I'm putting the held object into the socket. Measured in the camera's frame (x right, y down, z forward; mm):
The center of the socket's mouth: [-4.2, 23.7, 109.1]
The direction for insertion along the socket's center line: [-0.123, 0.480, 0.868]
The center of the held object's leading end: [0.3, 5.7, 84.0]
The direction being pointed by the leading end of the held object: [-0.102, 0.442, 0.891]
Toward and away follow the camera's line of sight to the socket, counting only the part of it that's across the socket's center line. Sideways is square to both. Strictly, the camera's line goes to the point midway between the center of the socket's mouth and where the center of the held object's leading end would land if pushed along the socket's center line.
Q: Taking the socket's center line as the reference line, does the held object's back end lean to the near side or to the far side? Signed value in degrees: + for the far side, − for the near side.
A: -3
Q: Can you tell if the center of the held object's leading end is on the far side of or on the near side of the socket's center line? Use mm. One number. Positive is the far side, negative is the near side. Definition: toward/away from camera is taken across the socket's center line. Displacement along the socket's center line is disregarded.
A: 4
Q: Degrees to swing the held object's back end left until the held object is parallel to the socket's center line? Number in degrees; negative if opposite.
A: 0
